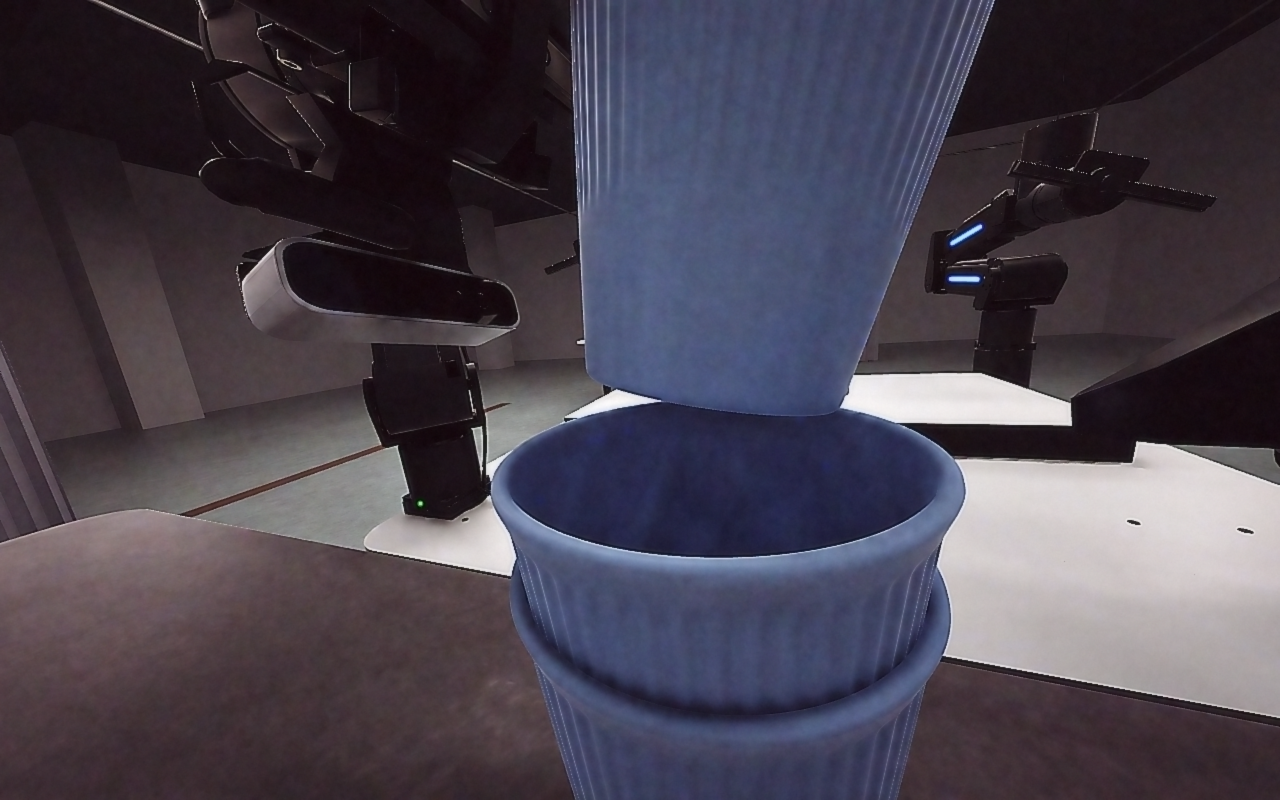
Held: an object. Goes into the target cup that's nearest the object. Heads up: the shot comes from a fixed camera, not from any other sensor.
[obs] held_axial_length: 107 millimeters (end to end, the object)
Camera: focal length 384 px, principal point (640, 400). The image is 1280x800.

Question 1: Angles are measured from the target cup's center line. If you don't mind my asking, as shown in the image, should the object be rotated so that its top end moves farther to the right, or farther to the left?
Its top end should move 11° farther to the left.
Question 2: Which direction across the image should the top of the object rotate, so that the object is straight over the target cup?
Left
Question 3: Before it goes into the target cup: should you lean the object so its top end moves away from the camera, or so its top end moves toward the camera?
toward
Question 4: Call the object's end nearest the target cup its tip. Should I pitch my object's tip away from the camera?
Yes.
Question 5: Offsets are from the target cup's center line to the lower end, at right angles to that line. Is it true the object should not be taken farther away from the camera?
Yes
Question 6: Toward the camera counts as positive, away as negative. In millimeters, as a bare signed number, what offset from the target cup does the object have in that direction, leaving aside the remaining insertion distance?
-12.5
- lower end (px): (706, 386)
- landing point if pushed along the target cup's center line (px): (708, 423)
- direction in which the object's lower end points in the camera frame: [-0.11, 0.97, 0.19]
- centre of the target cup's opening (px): (703, 440)
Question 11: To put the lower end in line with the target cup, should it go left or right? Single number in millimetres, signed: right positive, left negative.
-1.4
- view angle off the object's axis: 82°
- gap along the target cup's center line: 8.9 mm
